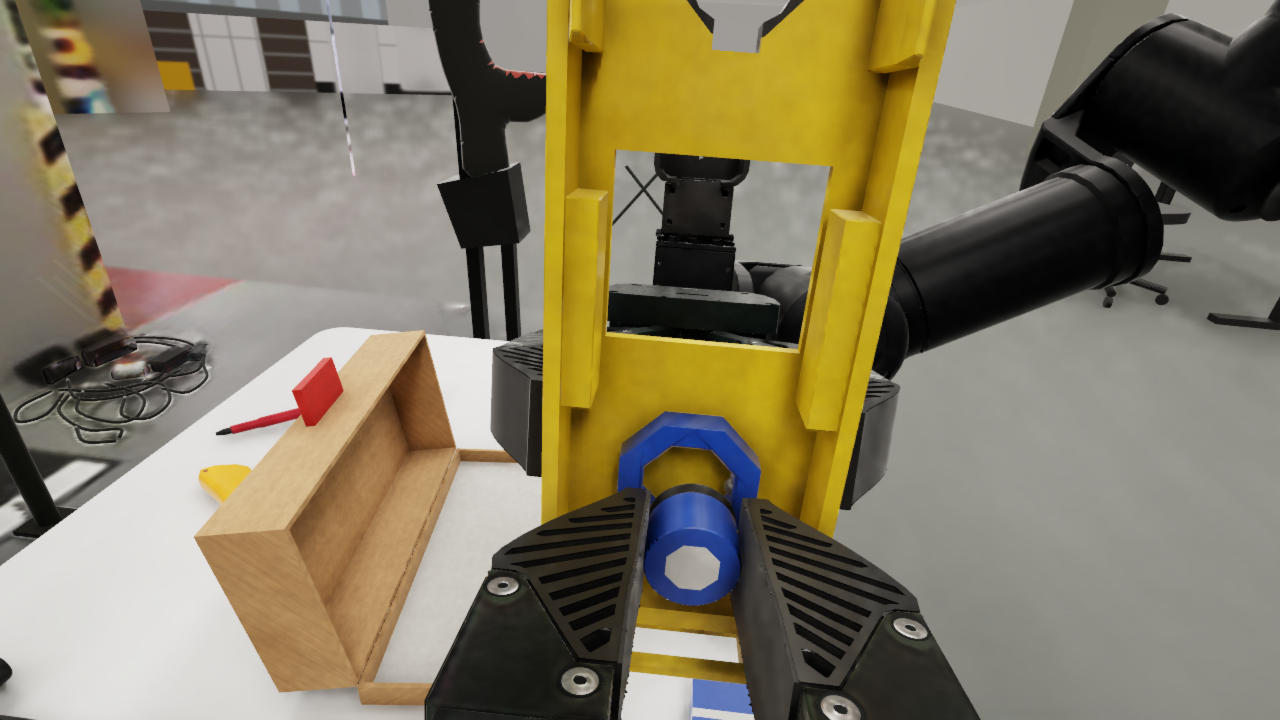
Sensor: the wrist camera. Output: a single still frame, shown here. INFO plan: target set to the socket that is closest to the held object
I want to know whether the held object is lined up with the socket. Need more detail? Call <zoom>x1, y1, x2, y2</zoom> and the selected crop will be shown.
<zoom>610, 400, 790, 580</zoom>
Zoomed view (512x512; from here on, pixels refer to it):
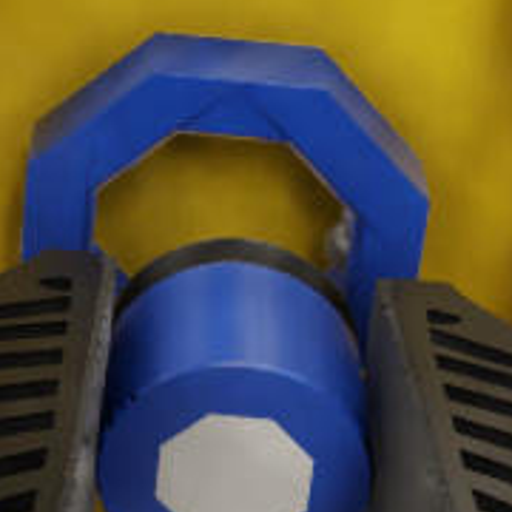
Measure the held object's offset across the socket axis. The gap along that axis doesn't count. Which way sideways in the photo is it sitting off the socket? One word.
right
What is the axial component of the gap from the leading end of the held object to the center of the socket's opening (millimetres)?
4.4
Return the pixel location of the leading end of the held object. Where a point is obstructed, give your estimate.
[230, 328]
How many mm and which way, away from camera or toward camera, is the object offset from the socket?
4.7 mm away from the camera.
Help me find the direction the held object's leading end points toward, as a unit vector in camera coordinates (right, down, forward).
[0.06, -0.37, 0.93]
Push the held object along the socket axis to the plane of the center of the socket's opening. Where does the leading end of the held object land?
[230, 299]
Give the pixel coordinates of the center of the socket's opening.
[218, 255]
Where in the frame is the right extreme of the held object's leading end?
[349, 328]
